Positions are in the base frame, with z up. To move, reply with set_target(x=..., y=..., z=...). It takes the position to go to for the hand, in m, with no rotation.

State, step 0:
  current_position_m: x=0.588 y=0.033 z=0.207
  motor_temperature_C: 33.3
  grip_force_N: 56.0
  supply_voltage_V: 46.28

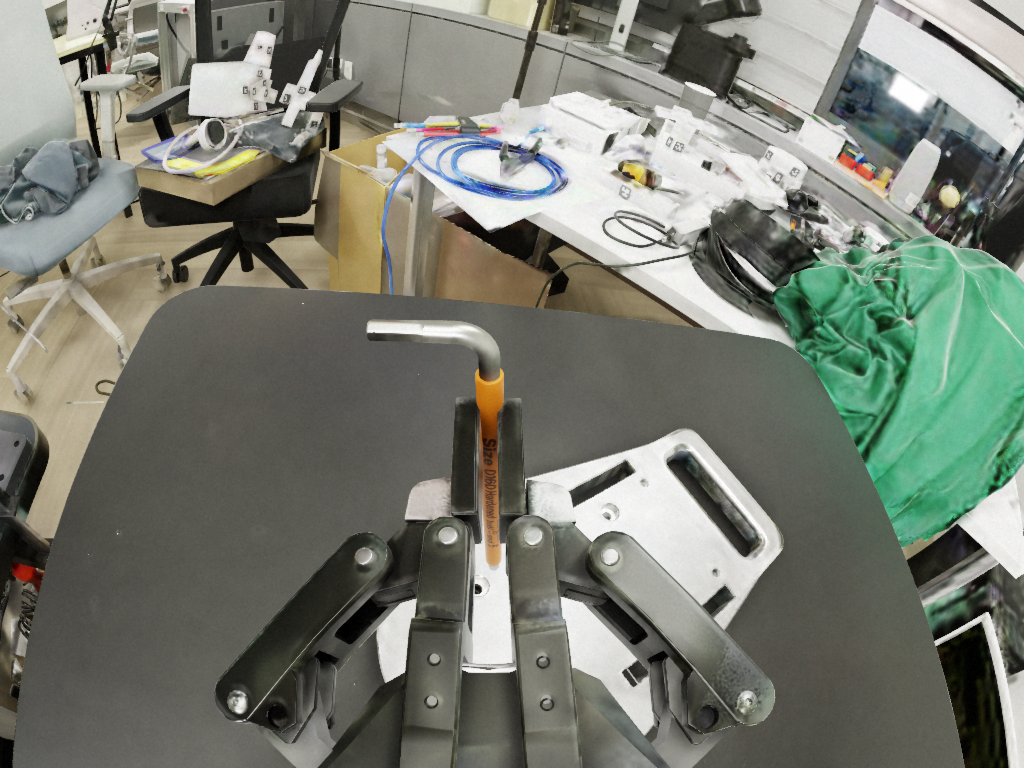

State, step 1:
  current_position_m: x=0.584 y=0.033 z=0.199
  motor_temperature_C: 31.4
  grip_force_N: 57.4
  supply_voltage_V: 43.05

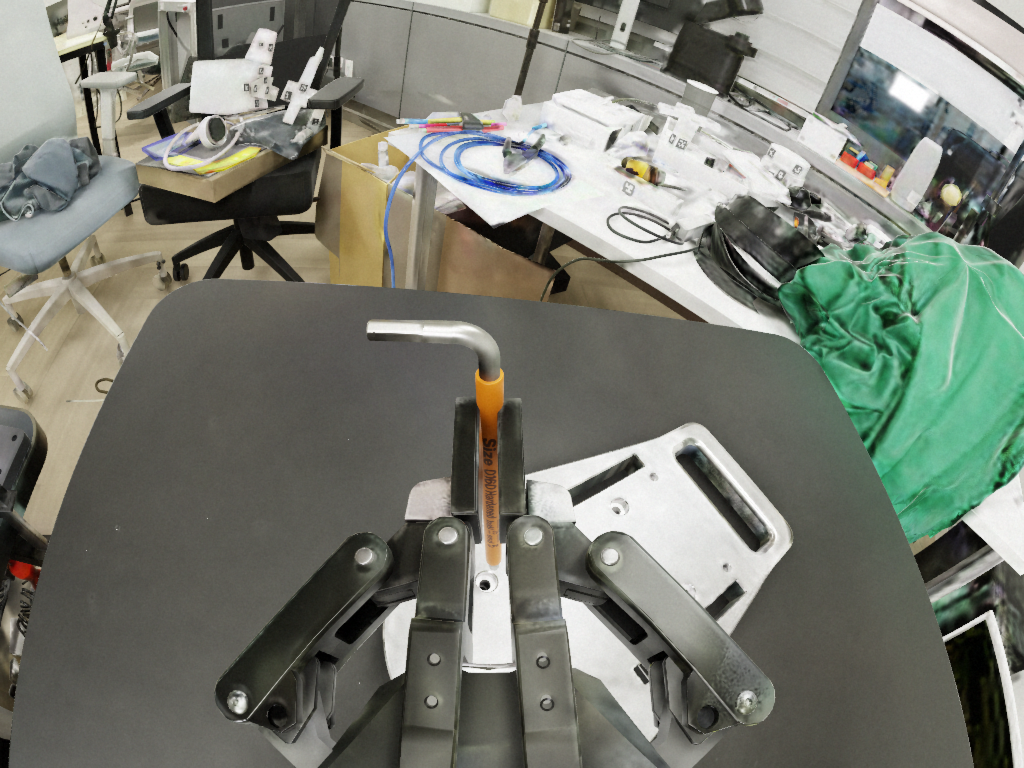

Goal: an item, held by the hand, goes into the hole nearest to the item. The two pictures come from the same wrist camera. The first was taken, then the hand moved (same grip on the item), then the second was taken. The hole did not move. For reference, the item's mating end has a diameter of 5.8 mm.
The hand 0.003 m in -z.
set_target(x=0.584, y=0.033, z=0.196)
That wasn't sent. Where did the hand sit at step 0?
x=0.588 y=0.033 z=0.207
